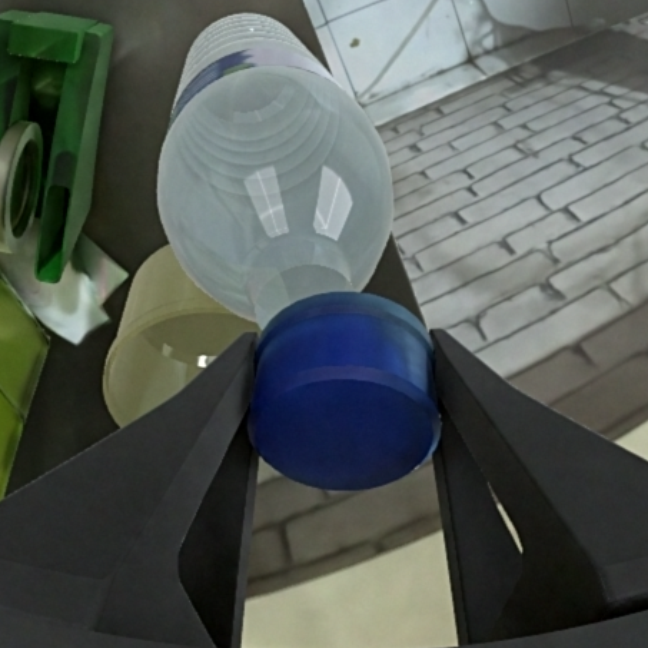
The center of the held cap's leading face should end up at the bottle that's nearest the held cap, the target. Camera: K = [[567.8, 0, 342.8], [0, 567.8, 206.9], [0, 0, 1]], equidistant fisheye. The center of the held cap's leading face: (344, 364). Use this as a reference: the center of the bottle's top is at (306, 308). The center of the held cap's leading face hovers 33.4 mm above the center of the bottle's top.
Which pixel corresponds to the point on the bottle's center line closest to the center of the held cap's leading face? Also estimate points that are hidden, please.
(332, 400)
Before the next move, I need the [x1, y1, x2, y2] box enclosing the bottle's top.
[254, 264, 356, 348]
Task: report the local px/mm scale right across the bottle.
3.9
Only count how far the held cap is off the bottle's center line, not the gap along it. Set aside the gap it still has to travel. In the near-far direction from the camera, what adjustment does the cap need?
Move it farther from the camera.
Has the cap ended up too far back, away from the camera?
No
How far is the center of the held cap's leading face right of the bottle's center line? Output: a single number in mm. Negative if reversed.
4.6
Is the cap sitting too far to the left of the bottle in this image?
No
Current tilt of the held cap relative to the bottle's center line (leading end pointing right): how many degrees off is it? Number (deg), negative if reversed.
13
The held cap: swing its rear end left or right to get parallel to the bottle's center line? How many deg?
right, 13 degrees
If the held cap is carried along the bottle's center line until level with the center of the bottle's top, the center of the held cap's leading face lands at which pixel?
(315, 275)
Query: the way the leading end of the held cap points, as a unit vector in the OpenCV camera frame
[0.01, -0.45, 0.89]
